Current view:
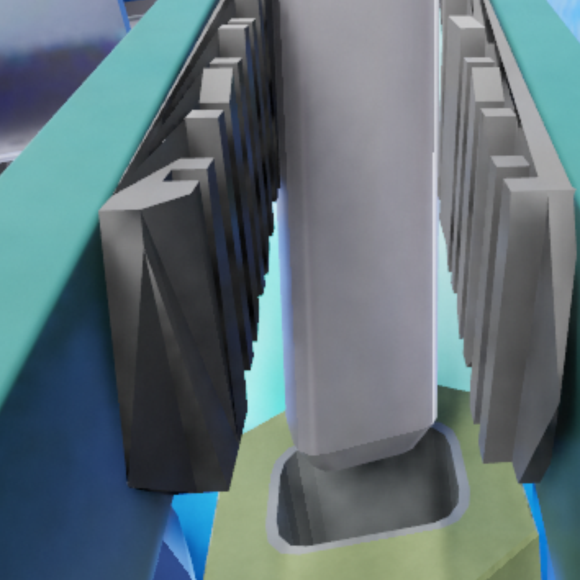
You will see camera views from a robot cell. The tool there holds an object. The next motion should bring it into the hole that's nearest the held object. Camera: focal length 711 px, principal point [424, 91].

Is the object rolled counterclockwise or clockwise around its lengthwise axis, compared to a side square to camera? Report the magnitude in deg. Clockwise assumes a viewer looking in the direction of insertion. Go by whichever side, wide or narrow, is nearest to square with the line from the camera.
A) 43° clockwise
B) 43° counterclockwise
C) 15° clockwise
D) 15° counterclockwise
D
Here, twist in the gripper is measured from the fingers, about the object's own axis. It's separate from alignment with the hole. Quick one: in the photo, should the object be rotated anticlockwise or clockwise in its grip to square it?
It should be rotated clockwise in its grip.
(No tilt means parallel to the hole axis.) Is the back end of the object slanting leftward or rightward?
It slants rightward.
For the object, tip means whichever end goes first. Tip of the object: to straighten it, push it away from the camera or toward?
Away
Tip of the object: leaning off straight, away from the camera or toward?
Toward
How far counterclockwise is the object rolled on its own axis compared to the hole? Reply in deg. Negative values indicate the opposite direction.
14
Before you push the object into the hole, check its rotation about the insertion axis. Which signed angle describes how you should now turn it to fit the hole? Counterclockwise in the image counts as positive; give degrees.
-14°
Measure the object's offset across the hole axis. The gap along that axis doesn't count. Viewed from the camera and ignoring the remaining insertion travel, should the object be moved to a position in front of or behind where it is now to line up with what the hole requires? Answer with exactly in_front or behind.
in_front
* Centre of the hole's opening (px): [367, 481]
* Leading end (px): [361, 440]
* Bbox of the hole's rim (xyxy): [273, 422, 465, 552]
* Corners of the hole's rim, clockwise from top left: [282, 450], [445, 422], [465, 517], [273, 552]
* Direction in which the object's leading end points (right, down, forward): [0.00, 0.97, 0.23]
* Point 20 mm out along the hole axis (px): [346, 344]
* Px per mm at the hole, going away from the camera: 6.6
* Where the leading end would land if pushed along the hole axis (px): [364, 456]
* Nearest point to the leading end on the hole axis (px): [364, 464]
